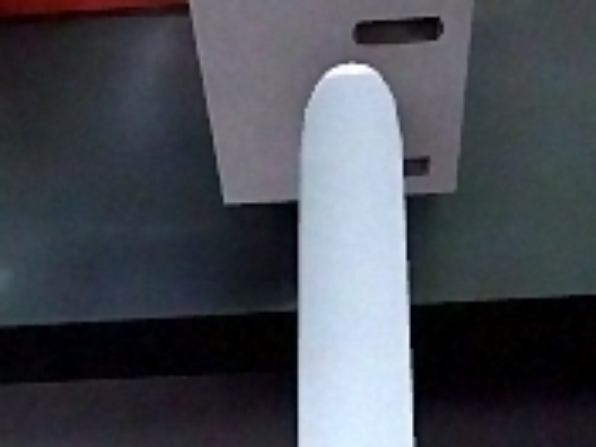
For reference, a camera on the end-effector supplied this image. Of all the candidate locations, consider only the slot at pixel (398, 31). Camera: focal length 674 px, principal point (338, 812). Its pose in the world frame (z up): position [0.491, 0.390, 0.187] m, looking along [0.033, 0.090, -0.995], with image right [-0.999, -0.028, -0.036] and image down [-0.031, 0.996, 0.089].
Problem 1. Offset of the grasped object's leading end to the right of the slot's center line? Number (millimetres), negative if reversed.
-10.6
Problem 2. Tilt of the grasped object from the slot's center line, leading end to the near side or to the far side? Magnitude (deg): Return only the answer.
4° to the near side
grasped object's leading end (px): (349, 70)
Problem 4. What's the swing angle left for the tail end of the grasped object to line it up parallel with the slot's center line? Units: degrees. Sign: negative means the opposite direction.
0
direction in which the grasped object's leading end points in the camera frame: [-0.01, -0.97, 0.25]
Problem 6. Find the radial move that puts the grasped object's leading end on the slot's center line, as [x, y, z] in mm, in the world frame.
[-10.6, -0.5, 0.0]
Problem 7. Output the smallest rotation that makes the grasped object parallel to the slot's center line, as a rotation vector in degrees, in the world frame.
[4, 0, 0]
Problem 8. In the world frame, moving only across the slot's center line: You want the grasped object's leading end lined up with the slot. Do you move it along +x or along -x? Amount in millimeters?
10.6 mm -x
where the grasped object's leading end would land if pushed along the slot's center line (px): (349, 34)
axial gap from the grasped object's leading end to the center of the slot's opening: 13.0 mm
